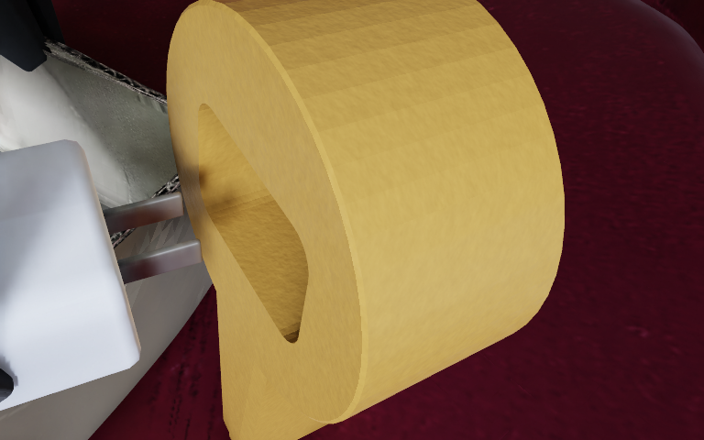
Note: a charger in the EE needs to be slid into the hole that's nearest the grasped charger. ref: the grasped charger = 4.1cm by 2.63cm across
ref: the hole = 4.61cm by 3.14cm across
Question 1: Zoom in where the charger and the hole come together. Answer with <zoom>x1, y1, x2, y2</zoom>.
<zoom>0, 0, 420, 420</zoom>
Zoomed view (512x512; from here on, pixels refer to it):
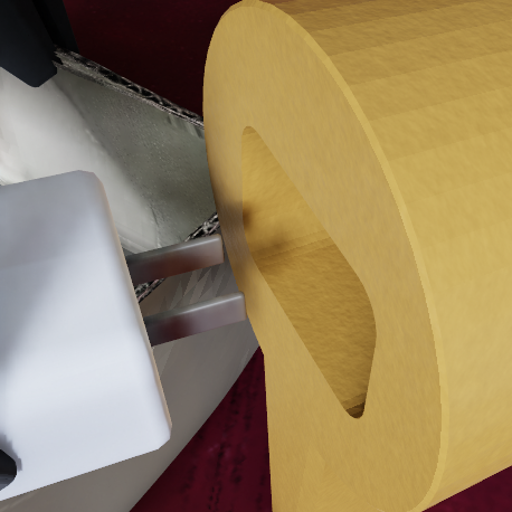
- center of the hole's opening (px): (300, 271)
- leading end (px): (234, 275)
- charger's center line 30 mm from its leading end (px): (30, 329)
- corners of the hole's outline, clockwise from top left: (241, 108), (381, 310), (359, 435), (243, 244)
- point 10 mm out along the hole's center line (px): (241, 290)
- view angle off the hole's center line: 71 deg
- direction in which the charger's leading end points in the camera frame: [0.90, -0.26, 0.34]
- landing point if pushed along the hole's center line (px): (290, 257)
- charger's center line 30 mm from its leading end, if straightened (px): (32, 339)

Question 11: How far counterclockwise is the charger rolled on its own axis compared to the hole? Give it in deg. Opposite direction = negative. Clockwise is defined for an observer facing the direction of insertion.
0

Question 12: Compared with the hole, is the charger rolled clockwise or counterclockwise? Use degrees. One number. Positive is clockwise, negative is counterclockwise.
0

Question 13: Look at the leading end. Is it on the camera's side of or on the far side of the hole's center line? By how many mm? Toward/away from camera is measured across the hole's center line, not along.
far side, 2.6 mm

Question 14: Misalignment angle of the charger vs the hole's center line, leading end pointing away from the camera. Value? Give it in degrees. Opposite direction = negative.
-7

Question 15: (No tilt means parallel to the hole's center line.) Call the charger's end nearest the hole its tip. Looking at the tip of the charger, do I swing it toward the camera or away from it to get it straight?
Away

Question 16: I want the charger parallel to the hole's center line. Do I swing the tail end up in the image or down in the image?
down

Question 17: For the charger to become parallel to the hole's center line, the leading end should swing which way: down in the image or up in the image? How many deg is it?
up, 3 deg
